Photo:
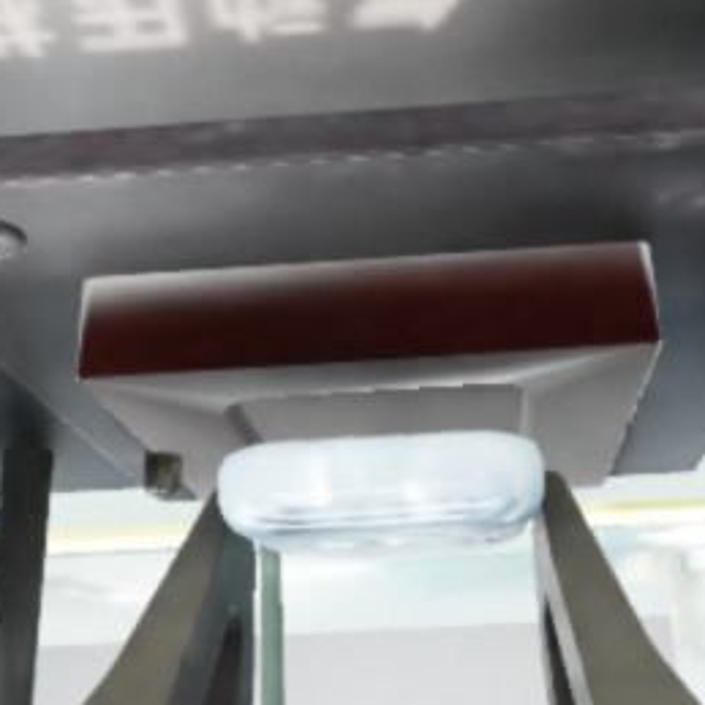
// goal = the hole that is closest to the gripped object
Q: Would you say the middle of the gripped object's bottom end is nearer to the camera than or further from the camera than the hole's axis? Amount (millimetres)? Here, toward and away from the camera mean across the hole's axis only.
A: 33.6 mm nearer

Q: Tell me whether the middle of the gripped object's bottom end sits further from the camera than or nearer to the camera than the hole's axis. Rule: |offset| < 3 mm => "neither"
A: nearer

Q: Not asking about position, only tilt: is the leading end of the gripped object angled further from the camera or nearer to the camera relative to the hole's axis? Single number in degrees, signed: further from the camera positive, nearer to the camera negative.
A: -7

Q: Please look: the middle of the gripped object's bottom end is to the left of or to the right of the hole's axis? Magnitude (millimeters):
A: 0.4 mm left

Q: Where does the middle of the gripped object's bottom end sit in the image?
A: [386, 464]

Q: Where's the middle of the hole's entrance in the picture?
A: [389, 444]

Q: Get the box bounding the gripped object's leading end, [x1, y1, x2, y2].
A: [205, 424, 544, 494]

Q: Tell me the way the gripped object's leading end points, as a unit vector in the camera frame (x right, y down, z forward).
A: [-0.05, -0.97, 0.24]

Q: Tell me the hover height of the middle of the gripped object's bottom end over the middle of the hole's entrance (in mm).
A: 13.5

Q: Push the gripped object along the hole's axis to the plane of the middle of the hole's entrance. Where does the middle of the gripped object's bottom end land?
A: [383, 370]
